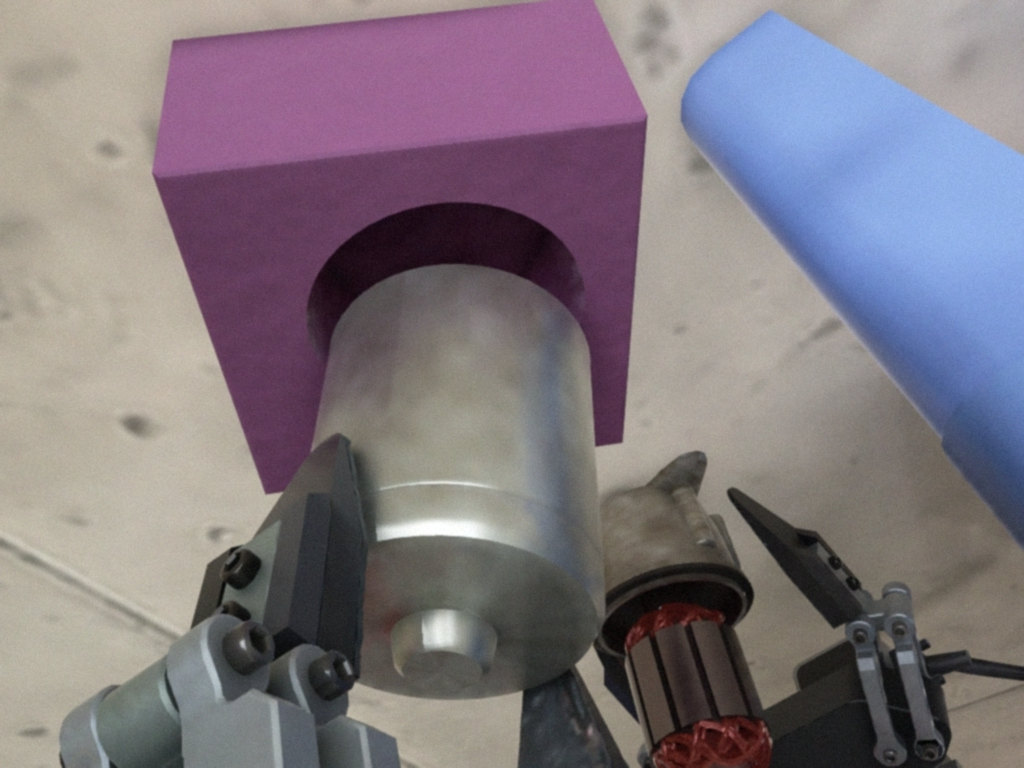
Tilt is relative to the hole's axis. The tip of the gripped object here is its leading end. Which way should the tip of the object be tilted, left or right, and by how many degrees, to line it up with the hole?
Left, 9 degrees
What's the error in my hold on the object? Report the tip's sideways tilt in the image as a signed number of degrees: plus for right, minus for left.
9°
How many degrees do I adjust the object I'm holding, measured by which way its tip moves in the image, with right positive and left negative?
-9°
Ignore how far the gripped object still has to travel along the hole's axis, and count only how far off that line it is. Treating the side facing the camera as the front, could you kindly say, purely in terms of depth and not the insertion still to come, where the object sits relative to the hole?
Behind it
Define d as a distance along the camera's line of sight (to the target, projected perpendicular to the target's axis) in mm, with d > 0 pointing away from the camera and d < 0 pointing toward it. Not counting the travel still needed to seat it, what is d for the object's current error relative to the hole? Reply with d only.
10.6
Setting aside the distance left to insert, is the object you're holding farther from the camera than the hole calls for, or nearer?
Farther
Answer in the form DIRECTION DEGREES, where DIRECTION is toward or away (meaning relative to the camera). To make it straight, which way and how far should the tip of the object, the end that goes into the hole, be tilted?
toward 2
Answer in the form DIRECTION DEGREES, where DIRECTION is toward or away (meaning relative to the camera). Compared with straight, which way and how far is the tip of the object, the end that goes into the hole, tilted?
away 2
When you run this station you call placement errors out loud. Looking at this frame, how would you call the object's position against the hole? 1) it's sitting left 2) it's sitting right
2
